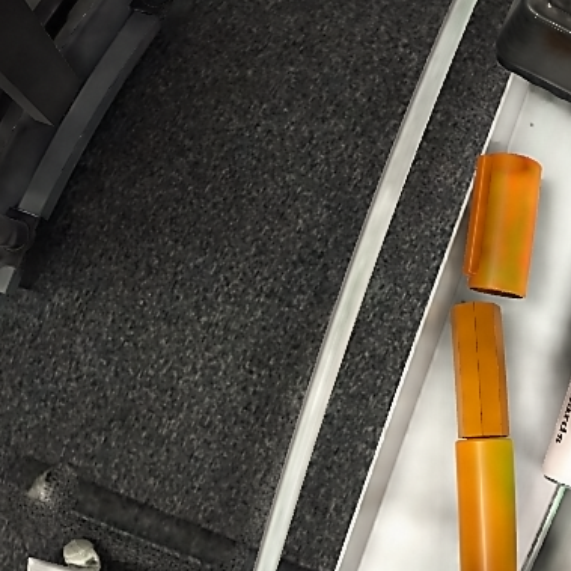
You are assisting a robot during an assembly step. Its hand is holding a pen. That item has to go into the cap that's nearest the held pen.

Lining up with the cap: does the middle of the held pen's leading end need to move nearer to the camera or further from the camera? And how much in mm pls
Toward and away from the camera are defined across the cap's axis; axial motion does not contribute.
Can't tell exactly from this view: somewhere between 15.0 mm nearer and 4.0 mm further. I'd look again from closer, or from another side.
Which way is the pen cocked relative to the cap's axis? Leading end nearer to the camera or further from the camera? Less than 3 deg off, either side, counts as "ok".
further
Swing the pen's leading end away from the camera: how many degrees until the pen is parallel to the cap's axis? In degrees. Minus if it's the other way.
-11.9
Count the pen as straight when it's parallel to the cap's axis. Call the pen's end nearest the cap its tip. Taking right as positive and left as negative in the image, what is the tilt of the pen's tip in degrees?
-13.1°
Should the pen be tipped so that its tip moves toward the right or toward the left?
Its tip should move toward the right.
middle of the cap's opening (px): (496,293)
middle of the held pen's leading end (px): (475,308)
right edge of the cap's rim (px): (523,298)
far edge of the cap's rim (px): (495,295)
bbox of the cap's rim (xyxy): [469, 287, 523, 298]
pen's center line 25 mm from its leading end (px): (481,398)
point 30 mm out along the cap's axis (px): (478,399)
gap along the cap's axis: 5.1 mm
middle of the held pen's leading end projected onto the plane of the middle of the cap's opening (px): (478,290)
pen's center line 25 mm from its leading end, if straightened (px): (460,396)
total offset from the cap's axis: 5.0 mm
